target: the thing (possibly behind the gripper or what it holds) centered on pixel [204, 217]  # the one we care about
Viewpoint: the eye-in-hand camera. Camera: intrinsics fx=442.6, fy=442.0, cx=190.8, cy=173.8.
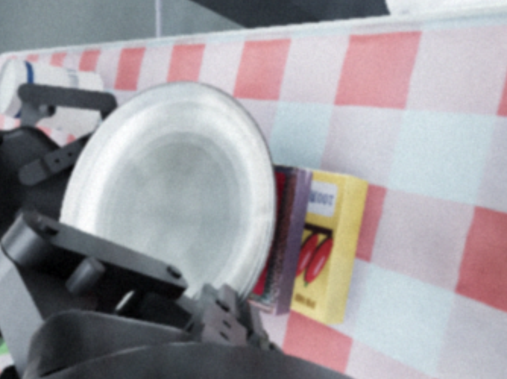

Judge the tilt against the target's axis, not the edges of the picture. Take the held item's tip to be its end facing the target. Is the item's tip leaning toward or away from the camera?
It's leaning away from the camera.
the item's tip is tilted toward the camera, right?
no
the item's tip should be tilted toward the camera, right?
yes
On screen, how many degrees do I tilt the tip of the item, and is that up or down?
8.7°, up
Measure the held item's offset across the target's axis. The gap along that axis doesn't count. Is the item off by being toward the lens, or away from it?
Toward the lens, 19.2 mm.
